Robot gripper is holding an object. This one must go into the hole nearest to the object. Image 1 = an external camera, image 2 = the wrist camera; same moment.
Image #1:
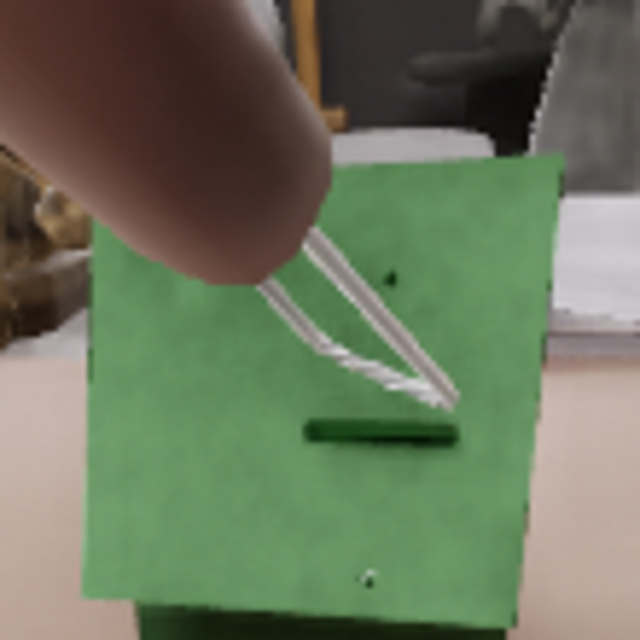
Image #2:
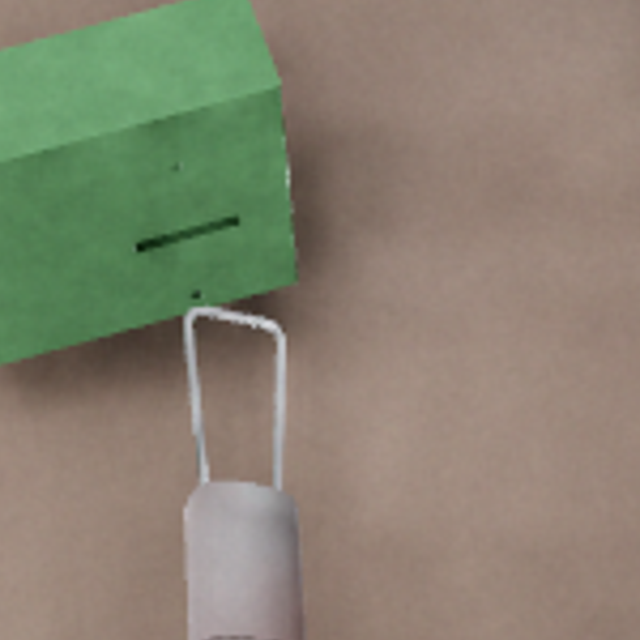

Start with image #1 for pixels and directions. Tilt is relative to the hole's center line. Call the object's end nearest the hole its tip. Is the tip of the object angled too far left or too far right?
Too far right
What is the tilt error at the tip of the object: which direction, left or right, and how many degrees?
Right, 13°
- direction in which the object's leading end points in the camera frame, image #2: [-0.02, -0.77, 0.64]
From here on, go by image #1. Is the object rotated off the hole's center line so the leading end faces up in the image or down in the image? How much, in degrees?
8 degrees down
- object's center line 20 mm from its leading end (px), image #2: x=239, y=446
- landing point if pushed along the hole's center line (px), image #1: x=405, y=410
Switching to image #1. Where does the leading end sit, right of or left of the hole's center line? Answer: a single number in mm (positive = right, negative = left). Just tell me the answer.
2.2
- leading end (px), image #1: x=392, y=380
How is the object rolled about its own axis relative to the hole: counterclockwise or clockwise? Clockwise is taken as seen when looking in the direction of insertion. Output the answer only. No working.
clockwise
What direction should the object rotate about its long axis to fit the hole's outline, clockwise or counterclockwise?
counterclockwise
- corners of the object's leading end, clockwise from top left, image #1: x=334, y=347, x=461, y=402, x=454, y=415, x=328, y=359
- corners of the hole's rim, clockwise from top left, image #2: x=131, y=244, x=240, y=214, x=241, y=224, x=133, y=254
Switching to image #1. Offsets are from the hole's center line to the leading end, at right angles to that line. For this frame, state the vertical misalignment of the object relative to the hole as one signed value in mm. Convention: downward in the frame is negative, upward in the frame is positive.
+1.9 mm
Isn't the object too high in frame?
Yes
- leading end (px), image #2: x=234, y=312
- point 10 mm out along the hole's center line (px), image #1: x=367, y=416
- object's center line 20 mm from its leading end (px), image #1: x=286, y=265
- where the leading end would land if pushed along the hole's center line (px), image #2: x=202, y=219
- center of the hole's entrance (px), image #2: x=186, y=234
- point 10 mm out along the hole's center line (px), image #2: x=208, y=298
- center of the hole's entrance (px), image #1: x=379, y=433
